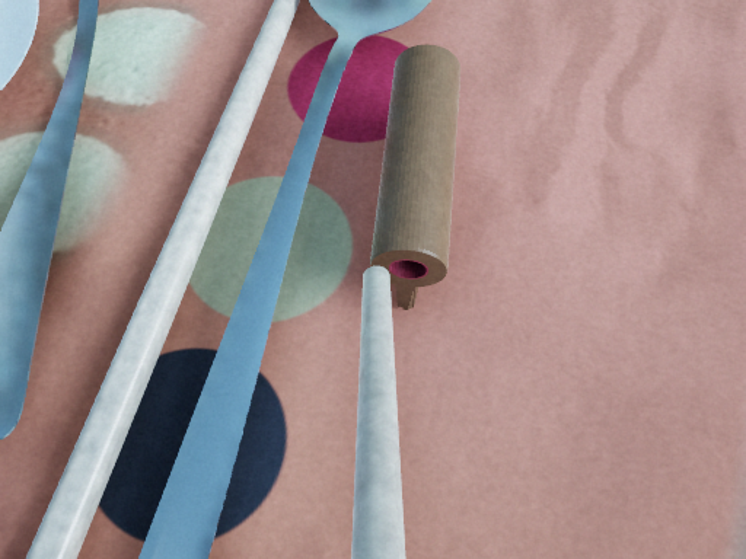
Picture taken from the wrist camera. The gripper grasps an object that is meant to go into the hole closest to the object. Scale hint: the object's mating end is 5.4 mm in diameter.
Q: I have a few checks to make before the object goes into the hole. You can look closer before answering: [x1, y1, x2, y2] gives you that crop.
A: [260, 180, 490, 410]
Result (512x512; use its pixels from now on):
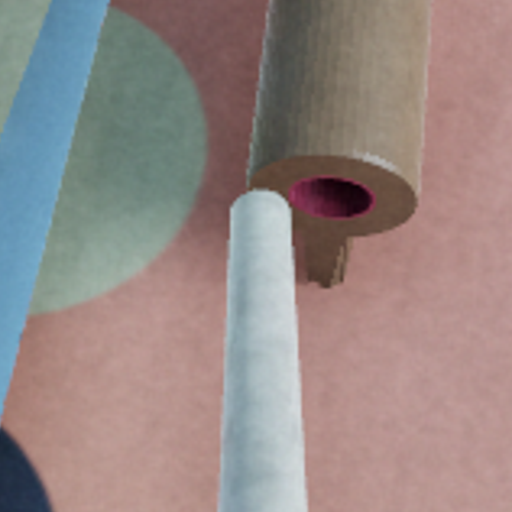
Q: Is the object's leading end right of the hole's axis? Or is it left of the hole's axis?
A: left
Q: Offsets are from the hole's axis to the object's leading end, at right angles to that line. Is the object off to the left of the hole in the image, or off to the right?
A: It's off to the left.
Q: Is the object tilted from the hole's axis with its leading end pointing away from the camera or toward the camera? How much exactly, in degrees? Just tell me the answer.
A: away, 29 degrees
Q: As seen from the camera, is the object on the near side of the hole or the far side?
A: near
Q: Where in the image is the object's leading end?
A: [260, 208]
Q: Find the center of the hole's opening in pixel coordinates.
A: [331, 198]
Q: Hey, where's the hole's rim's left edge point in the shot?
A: [291, 193]
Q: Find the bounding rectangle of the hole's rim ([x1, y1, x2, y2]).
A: [292, 178, 371, 217]
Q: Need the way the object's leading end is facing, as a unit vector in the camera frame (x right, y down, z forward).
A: [0.00, -0.55, 0.83]
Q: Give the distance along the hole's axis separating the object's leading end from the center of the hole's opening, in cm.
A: 0.42 cm
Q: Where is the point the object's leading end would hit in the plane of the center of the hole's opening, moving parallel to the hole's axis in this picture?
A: [266, 161]
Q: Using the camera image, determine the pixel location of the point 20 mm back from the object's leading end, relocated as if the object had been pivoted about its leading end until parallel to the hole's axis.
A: [231, 452]
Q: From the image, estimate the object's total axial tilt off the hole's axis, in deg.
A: 29 degrees
